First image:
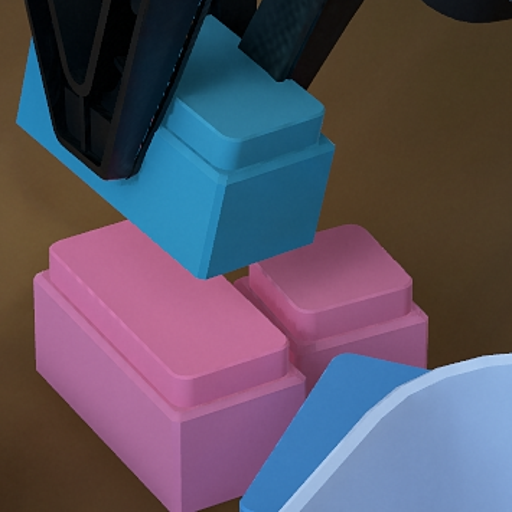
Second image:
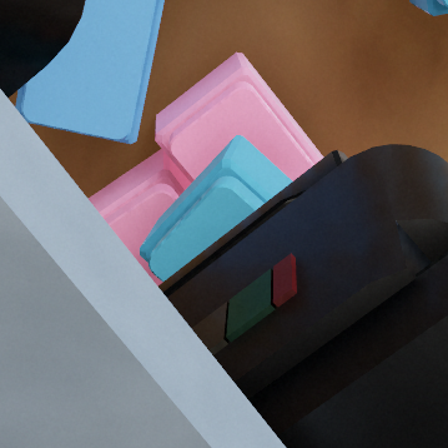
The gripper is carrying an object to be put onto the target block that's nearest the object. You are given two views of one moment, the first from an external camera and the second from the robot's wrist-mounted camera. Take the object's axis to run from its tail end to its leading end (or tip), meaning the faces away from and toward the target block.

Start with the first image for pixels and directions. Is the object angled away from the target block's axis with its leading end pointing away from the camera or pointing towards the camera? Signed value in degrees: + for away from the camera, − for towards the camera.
2.4
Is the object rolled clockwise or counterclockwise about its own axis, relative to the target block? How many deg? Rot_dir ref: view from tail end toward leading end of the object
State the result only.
counterclockwise, 10.2 degrees
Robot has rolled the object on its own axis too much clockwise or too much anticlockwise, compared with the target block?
anticlockwise
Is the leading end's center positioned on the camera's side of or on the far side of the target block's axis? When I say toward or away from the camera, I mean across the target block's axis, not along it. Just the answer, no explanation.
far side
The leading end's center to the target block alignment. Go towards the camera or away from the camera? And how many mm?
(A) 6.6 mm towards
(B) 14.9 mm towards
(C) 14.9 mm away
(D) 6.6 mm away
A
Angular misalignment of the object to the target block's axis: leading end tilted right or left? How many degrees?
left, 10.1 degrees
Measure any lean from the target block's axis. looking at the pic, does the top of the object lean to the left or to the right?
right
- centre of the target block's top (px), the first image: (167, 292)
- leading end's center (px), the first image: (163, 181)
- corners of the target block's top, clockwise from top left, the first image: (41, 244), (157, 208), (297, 343), (178, 382)
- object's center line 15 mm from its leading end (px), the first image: (182, 88)
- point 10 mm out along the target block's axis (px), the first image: (166, 229)
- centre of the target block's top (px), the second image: (274, 198)
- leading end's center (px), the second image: (291, 260)
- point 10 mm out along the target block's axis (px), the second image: (280, 216)
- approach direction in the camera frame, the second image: [-0.17, -0.34, 0.92]
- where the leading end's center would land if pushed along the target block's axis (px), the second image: (282, 234)
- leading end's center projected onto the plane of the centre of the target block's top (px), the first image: (164, 265)
